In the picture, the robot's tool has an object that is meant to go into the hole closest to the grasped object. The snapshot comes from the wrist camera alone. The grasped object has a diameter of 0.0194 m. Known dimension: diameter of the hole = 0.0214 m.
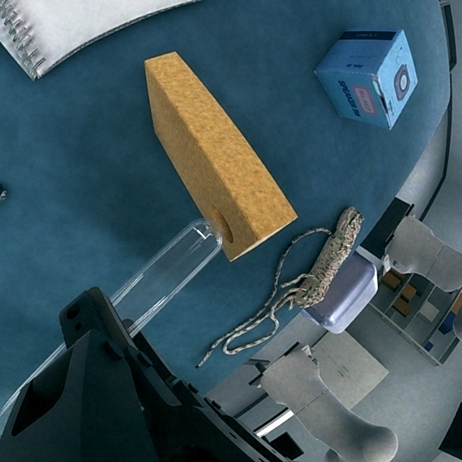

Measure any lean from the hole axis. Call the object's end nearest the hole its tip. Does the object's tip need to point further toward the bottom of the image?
Yes

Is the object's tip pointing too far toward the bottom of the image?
No

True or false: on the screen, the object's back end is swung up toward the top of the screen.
False

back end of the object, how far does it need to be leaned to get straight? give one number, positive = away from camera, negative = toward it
+14°

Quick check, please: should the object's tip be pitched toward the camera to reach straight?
Yes
